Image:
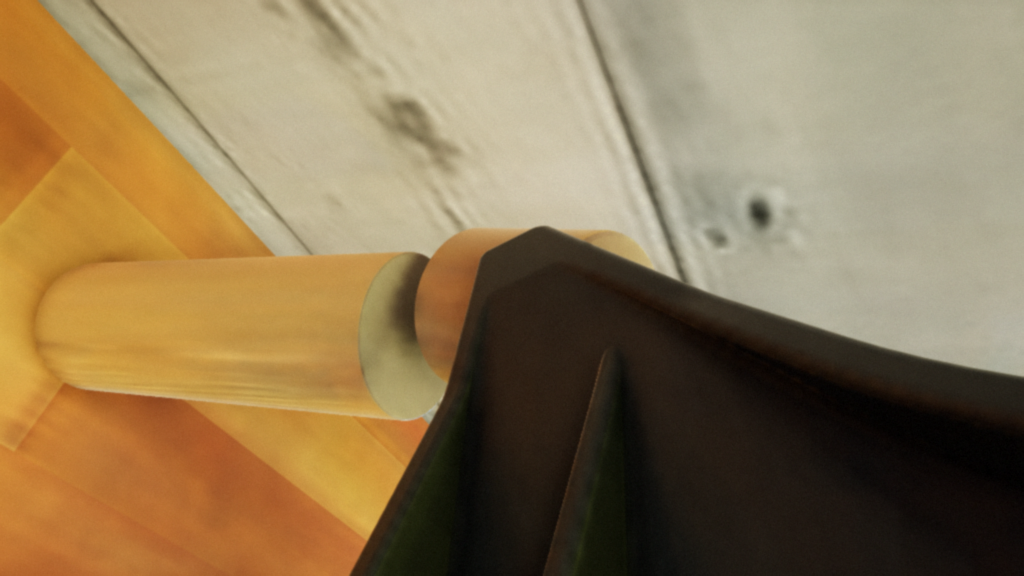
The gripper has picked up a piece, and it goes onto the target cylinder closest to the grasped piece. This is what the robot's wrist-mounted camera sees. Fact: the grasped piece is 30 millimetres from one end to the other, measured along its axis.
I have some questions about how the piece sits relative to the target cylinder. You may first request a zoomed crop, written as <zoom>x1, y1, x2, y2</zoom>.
<zoom>300, 140, 640, 480</zoom>
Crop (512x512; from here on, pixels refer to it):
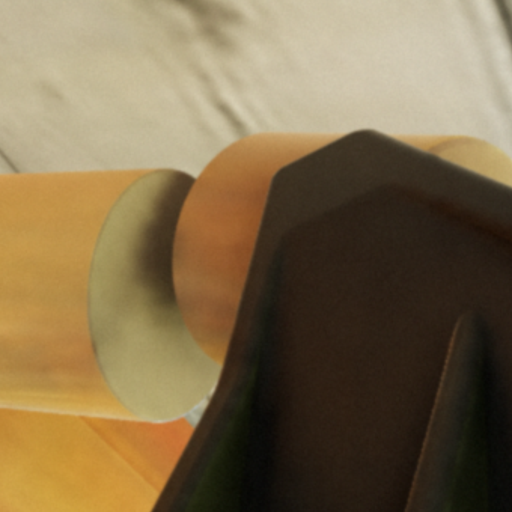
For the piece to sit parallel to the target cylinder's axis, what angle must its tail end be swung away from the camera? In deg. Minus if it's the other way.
17
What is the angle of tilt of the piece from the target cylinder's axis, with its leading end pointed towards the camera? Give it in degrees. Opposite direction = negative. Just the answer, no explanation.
-17
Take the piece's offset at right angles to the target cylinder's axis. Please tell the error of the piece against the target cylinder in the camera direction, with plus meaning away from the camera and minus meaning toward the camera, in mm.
+6 mm
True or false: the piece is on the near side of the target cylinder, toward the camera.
False
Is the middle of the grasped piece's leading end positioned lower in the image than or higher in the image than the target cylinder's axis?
higher
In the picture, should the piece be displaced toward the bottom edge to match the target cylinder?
Yes
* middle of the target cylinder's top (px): x=172, y=294
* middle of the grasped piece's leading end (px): x=271, y=254
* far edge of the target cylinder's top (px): x=242, y=294
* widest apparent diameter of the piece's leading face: 245 px
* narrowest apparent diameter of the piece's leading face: 182 px
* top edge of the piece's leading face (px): x=281, y=132
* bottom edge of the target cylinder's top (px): x=169, y=423
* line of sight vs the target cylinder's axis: 54°
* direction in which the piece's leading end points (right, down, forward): [-0.69, -0.07, 0.72]
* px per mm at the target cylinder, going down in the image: 8.6
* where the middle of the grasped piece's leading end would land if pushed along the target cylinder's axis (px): x=205, y=253
